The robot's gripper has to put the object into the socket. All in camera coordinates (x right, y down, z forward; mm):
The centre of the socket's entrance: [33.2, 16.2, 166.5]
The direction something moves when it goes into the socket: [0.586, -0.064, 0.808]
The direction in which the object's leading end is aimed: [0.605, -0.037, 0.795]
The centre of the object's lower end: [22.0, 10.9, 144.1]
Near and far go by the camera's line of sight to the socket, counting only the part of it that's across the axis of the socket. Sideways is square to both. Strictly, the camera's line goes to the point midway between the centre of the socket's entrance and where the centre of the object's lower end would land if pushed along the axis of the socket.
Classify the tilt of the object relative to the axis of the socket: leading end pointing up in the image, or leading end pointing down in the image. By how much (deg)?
2° down
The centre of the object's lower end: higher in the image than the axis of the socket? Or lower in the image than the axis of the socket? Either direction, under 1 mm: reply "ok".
higher
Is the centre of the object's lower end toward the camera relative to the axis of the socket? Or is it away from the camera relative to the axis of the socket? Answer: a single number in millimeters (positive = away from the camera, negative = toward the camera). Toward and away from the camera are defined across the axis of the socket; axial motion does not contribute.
-6.0
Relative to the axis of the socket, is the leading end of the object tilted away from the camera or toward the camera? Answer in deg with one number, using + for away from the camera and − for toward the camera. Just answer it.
-1
